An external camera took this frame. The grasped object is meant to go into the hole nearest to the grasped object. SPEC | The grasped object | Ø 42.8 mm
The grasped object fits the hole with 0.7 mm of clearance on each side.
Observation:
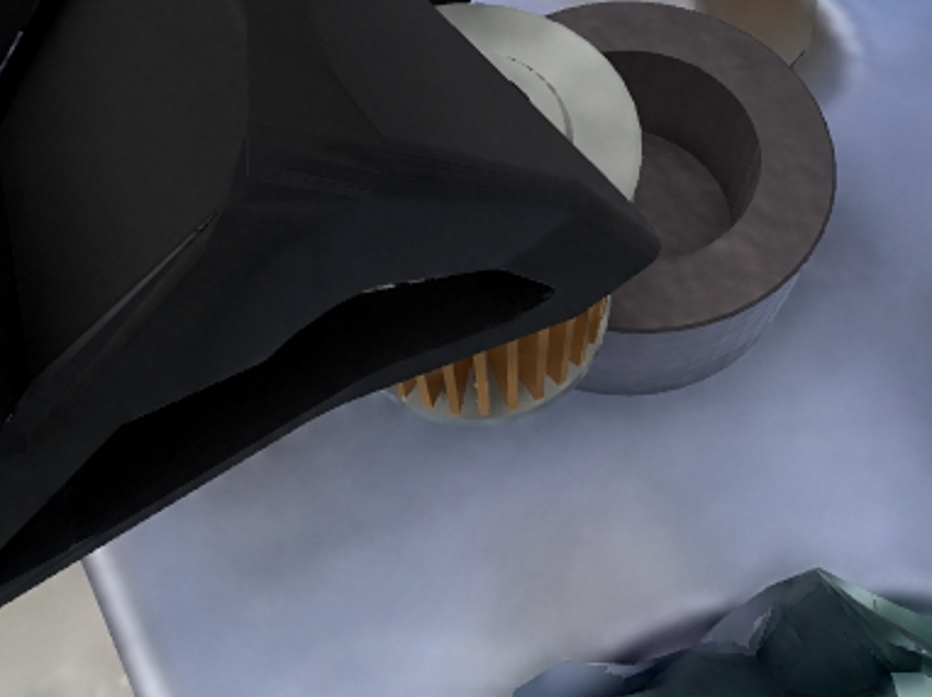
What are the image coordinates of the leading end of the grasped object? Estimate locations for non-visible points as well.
(474, 299)
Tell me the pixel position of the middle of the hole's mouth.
(629, 150)
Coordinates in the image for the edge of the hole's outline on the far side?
(634, 50)
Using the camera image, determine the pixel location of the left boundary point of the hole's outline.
(503, 141)
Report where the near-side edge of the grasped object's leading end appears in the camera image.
(458, 427)
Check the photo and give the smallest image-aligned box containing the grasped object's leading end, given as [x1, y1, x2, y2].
[345, 185, 608, 427]
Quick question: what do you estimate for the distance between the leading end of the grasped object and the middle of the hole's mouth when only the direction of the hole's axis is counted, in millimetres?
2.2
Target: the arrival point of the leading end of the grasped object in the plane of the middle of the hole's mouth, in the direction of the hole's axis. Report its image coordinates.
(474, 304)
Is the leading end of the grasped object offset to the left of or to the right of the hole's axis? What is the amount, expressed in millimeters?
23.8 mm left
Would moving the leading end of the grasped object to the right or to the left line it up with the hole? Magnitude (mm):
23.8 mm right
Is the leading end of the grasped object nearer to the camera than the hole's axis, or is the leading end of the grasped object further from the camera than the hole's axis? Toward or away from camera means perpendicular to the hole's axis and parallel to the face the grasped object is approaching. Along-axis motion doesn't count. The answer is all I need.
nearer
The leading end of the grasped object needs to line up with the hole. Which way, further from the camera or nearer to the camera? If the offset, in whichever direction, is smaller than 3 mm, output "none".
further
